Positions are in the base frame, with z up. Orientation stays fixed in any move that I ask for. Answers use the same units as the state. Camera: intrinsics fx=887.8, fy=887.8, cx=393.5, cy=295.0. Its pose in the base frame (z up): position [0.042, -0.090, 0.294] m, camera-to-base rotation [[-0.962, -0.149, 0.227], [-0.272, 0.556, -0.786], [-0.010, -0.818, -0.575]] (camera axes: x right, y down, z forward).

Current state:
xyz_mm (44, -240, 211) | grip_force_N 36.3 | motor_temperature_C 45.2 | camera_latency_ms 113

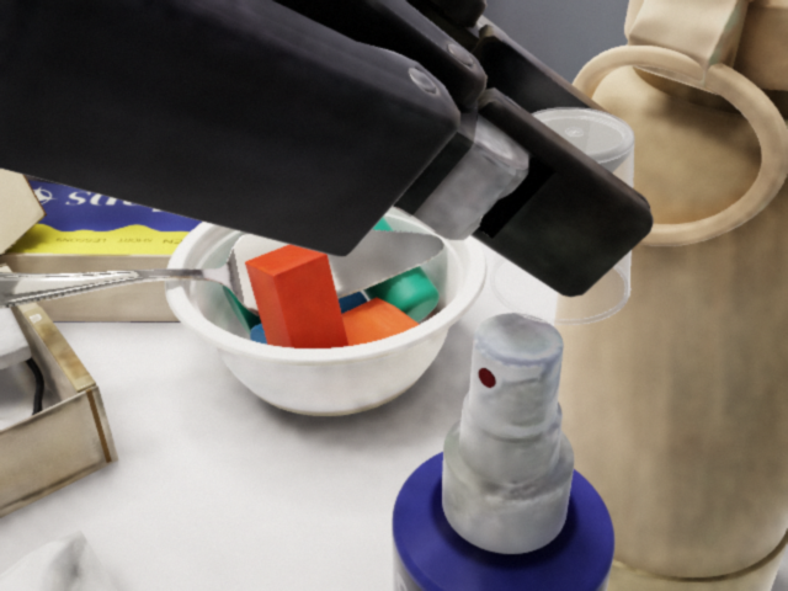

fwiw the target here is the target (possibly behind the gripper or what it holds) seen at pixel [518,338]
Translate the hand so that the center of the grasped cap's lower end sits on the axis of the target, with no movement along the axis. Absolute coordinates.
(50, -229, 211)

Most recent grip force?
36.3 N

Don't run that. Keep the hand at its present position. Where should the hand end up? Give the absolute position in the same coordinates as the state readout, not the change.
(44, -240, 211)
